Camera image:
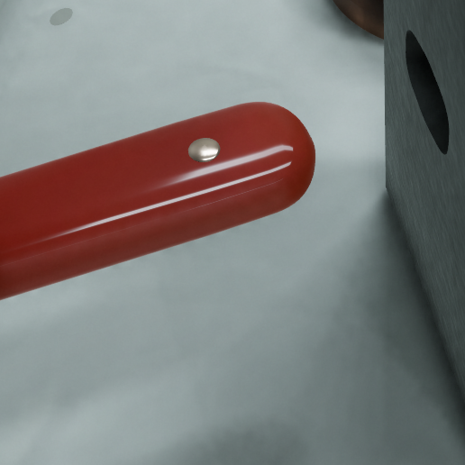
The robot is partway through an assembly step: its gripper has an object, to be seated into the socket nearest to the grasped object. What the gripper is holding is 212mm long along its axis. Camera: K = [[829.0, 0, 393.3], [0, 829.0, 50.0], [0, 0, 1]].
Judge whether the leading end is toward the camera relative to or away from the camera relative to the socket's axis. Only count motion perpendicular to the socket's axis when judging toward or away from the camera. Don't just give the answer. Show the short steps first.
Leading end at (310, 140), socket at (426, 90)
Gap along the axis ≈ 18.9 mm
Pushed straight in, it lands at (424, 114)
Its miss has a component of 7.0 px away from the camera
Scale that way ≈ 1.44 px/mm
Offset = 7.0 / 1.44 = 4.9 mm
So: Away

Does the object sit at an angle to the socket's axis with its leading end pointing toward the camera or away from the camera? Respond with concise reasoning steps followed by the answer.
If it were straight, the object would be seen about 85° from end-on
It's seen about 74° from end-on
Its back end leans 85 - 74 = 11° toward the camera, so its leading end points away from the camera
So: Away

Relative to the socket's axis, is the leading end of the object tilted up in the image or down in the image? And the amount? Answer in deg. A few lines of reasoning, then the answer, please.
Leading end at (310, 140)
30 mm back along its center line: (117, 200)
If it were straight, that would be at (115, 185)
The difference has a component of 13.6 px down in the image
At about 6.84 px/mm, that's 13.6 / 6.84 = 2.0 mm
Its back end leans asin(2.0 / 30) = 4° that way, so its leading end points up in the image
So: Up, 4°

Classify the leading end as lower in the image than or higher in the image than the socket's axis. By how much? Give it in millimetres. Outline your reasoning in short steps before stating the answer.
Leading end at (310, 140), socket at (426, 90)
Gap along the axis ≈ 18.9 mm
Pushed straight in, it lands at (424, 114)
Its miss has a component of 22.8 px down in the image
Scale that way ≈ 6.27 px/mm
Offset = 22.8 / 6.27 = 3.6 mm
So: Lower, 3.6 mm
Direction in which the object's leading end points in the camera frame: [0.89, -0.24, 0.39]
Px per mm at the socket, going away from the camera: 1.5
